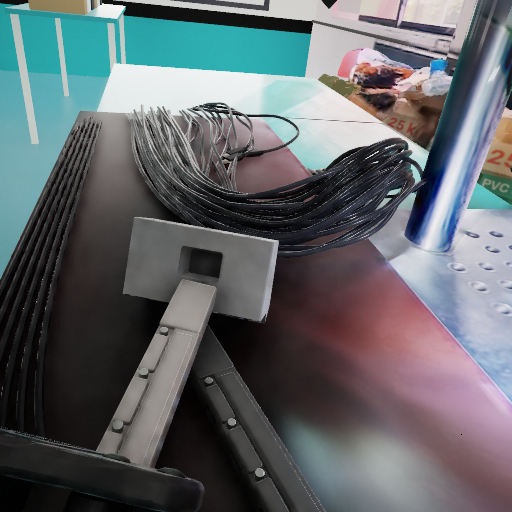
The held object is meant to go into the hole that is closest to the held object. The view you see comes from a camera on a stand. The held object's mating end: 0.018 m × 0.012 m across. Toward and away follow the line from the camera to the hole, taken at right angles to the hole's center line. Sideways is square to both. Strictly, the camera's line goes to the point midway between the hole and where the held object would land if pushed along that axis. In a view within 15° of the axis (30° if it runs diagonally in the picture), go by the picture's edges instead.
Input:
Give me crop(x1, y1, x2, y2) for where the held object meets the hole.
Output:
crop(100, 220, 280, 400)
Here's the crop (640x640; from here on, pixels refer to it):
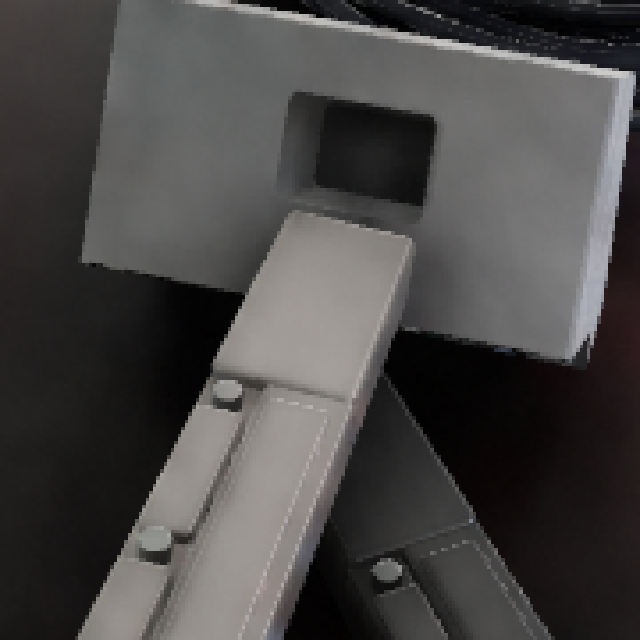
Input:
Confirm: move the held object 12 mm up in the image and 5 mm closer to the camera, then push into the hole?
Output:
No. Swing the held object's rear end 26 deg up in the image and 13 deg closer to the camera, pivoting on its leading end. Roll it 5 deg counterclockwise, as seen from its rear end. Then make that move, and guide it straight in.
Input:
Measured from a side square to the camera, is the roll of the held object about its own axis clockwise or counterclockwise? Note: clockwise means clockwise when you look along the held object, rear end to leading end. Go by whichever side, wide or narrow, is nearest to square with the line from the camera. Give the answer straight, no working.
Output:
counterclockwise
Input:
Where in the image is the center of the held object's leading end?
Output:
[349, 254]
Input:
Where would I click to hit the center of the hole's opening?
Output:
[354, 157]
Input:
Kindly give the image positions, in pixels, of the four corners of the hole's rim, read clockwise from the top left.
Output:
[290, 89], [438, 117], [420, 226], [273, 198]
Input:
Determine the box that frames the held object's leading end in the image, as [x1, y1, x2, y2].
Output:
[283, 205, 418, 302]
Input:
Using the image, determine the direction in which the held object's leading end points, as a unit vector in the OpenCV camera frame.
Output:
[0.15, -0.53, 0.83]
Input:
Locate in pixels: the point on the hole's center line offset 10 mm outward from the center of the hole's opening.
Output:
[334, 163]
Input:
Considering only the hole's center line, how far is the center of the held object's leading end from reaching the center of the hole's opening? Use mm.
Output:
3 mm
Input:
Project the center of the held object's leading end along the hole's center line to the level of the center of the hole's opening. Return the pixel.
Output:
[356, 251]
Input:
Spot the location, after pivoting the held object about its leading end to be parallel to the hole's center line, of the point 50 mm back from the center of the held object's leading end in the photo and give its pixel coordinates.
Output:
[220, 318]
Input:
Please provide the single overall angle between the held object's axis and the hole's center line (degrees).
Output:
29 deg
